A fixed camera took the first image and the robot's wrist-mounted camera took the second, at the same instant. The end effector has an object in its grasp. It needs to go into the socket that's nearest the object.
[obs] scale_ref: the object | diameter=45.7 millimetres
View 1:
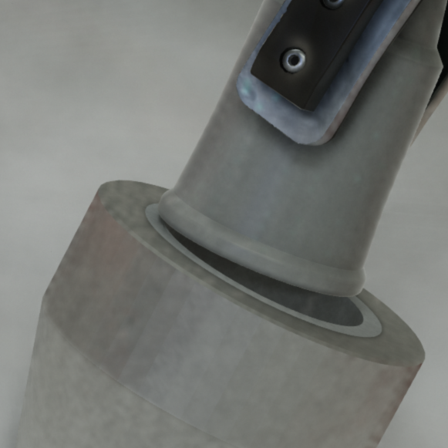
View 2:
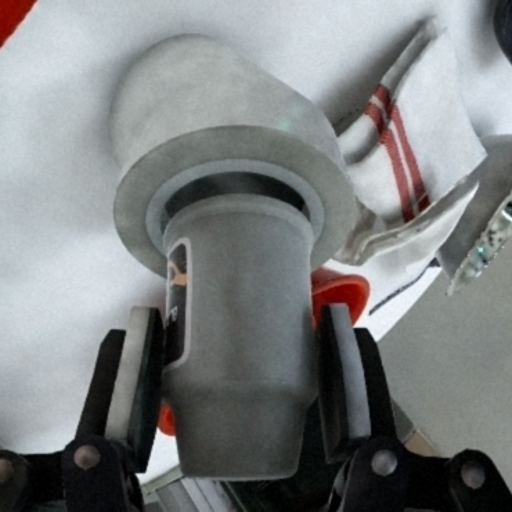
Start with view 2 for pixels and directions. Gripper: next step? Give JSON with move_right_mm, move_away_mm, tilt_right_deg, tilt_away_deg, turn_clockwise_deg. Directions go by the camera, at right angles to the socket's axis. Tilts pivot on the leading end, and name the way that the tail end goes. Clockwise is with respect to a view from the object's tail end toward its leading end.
{"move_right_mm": -0.8, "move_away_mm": -2.6, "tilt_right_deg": 0, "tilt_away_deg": -5, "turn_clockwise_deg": 0}
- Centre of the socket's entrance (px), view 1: [264, 269]
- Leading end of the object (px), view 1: [257, 253]
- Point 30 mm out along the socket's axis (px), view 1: [331, 141]
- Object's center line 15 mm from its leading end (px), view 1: [285, 187]
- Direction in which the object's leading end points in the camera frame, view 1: [-0.39, 0.91, 0.16]
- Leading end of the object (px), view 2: [238, 238]
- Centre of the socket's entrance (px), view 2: [235, 227]
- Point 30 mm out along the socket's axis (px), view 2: [237, 312]
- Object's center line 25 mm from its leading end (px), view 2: [240, 312]
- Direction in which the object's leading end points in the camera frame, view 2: [0.04, -0.73, 0.68]
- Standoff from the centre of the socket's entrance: 2.2 mm
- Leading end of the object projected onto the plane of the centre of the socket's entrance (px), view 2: [238, 233]
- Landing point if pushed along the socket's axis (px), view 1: [252, 262]
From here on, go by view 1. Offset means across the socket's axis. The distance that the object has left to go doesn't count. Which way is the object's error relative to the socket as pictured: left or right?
Left
